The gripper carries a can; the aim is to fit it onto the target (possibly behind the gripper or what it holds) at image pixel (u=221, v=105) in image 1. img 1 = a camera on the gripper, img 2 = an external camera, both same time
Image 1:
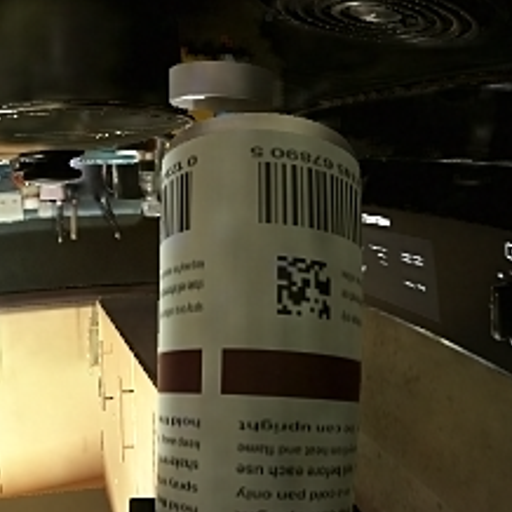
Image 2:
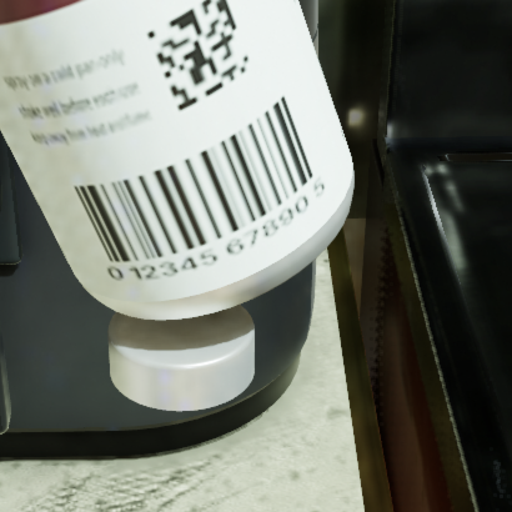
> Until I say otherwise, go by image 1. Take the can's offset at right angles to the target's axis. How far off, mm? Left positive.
-10.5 mm
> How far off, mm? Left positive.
-10.5 mm
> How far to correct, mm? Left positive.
10.5 mm
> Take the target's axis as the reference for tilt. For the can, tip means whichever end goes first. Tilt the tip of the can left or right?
Right
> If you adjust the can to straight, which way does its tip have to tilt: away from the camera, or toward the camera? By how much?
Toward the camera, 20 degrees
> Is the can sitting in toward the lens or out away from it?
out
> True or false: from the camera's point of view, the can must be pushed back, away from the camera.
False
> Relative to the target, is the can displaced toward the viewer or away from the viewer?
Away from the viewer
